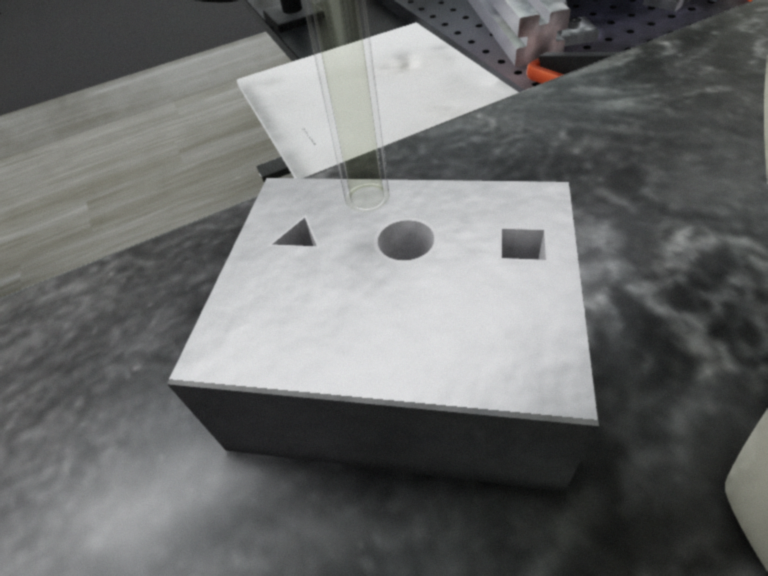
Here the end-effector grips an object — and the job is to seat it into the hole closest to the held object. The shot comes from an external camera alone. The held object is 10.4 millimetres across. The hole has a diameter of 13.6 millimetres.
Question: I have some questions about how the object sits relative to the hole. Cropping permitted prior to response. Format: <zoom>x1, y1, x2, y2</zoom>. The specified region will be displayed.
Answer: <zoom>200, 50, 480, 330</zoom>
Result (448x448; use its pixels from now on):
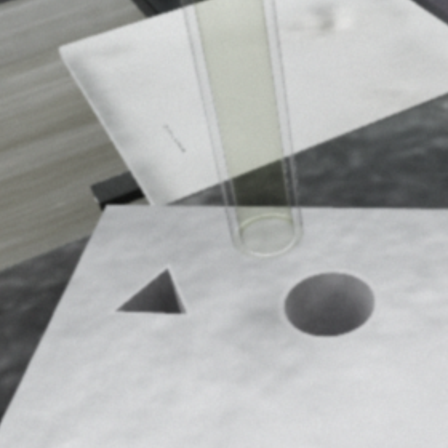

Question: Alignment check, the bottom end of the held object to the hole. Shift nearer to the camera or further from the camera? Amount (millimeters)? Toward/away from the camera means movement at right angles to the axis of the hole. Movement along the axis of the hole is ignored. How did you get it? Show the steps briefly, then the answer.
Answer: Lower end at [267, 236], hole at [329, 303]
Gap along the axis ≈ 9.7 mm
Pushed straight in, it lands at [276, 285]
Its miss has a component of 24.8 px further from the camera
Scale that way ≈ 4.53 px/mm
Offset = 24.8 / 4.53 = 5.5 mm
Final answer: Nearer, 5.5 mm
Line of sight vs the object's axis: 51°
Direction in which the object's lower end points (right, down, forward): [0.11, 0.64, 0.76]
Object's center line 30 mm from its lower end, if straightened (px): [234, 36]
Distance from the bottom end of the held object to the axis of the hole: 9.4 mm
